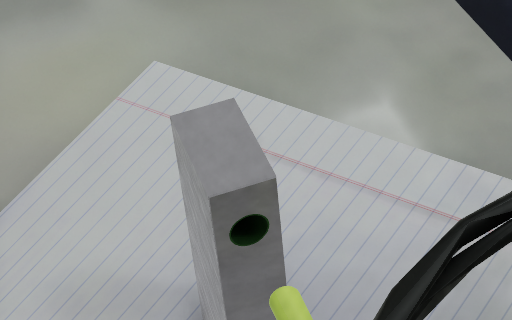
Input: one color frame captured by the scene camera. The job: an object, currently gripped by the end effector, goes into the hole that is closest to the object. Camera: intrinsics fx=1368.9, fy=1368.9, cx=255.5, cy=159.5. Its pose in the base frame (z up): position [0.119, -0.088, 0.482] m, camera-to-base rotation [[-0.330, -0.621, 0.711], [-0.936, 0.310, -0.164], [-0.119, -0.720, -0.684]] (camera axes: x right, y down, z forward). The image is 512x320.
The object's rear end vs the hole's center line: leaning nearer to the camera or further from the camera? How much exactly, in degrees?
0 degrees

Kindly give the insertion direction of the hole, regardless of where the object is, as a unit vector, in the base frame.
[1.00, 0.00, 0.00]

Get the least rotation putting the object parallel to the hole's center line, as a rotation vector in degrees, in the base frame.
[0, 0, 0]

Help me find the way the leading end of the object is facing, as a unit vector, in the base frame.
[1.00, -0.01, -0.01]

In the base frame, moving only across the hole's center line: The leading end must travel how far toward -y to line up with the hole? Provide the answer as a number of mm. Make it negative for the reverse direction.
-1.1

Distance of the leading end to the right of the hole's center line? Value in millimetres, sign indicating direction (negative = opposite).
+0.2

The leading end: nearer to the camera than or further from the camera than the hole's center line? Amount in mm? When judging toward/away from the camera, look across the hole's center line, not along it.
4.2 mm further

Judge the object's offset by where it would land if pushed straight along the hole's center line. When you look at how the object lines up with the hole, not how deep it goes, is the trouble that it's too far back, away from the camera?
Yes
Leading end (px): (282, 294)
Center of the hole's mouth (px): (249, 230)
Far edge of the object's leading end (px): (286, 303)
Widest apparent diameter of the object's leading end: 31 px
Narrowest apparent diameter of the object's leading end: 20 px
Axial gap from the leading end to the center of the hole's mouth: 29.2 mm
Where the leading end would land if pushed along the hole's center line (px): (253, 237)
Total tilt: 0 degrees
